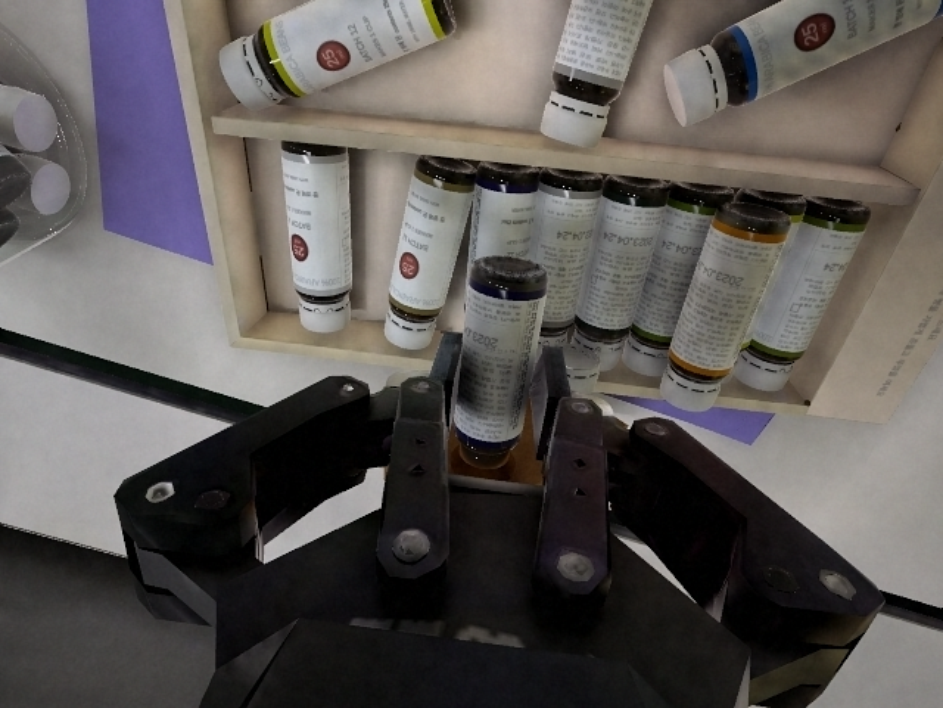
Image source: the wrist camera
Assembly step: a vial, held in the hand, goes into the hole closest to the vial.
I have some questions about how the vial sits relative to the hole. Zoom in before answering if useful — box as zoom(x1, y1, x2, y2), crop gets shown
zoom(240, 200, 660, 620)
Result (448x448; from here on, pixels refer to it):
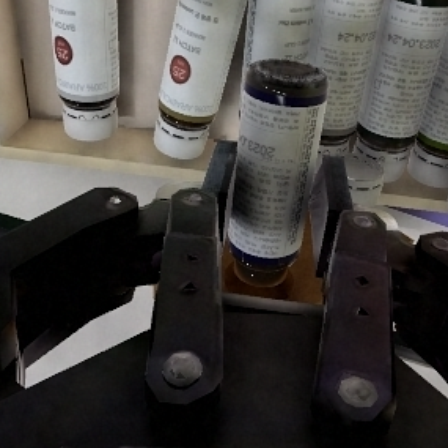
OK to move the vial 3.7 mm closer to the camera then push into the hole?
Not yet. That move goes the wrong way. Tilt the vial's tail end 5° closer to the camera, pivoting on its leading end. Shift the vial 3.7 mm farther from the camera. Then slide it straight in.
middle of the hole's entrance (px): x=259, y=279
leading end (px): x=260, y=269
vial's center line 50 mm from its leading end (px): x=279, y=134
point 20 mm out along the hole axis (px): x=265, y=234
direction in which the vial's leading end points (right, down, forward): [-0.10, 0.89, 0.45]
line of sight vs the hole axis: 47°
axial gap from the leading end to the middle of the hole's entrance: 7.9 mm
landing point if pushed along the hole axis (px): x=257, y=286
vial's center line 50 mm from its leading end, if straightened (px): x=278, y=141
